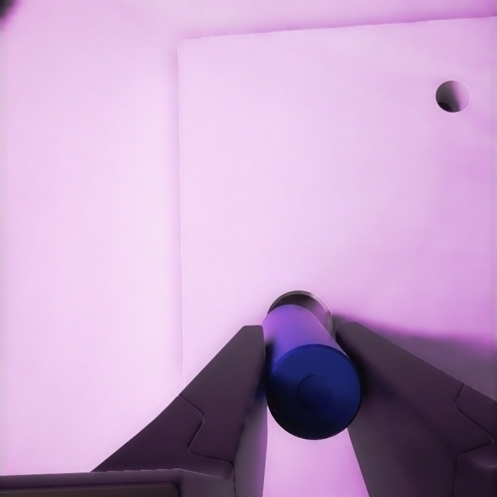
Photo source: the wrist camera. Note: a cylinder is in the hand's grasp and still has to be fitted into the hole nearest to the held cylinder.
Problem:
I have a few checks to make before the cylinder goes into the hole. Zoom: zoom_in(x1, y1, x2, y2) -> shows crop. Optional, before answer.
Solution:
zoom_in(190, 260, 350, 420)
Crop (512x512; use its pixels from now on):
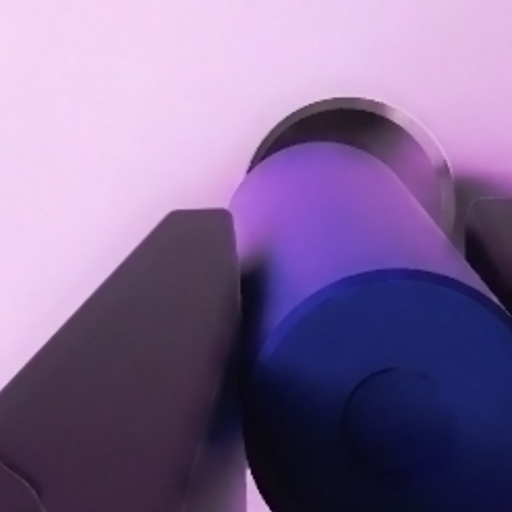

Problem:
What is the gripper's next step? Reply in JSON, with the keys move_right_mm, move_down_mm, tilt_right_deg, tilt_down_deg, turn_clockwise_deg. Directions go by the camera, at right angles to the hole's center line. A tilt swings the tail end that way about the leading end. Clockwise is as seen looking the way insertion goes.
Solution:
{"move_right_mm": 2.3, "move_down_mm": -2.9, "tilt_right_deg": -4, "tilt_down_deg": -10, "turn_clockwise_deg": 0}

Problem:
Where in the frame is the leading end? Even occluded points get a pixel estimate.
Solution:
(320, 239)

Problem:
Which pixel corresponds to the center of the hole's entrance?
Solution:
(349, 202)

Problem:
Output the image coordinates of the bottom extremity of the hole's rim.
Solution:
(350, 310)

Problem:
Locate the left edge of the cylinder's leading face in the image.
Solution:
(221, 240)

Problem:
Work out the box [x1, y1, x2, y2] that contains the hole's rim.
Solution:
[244, 98, 453, 308]

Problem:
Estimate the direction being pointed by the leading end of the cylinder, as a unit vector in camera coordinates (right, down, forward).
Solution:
[0.00, -0.03, 1.00]

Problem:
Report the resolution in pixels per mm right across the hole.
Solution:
12.5

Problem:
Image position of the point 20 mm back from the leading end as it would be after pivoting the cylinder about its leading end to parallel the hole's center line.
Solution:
(322, 244)

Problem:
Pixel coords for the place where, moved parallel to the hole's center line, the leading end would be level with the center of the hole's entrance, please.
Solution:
(320, 239)

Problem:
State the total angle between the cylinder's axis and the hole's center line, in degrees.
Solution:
11
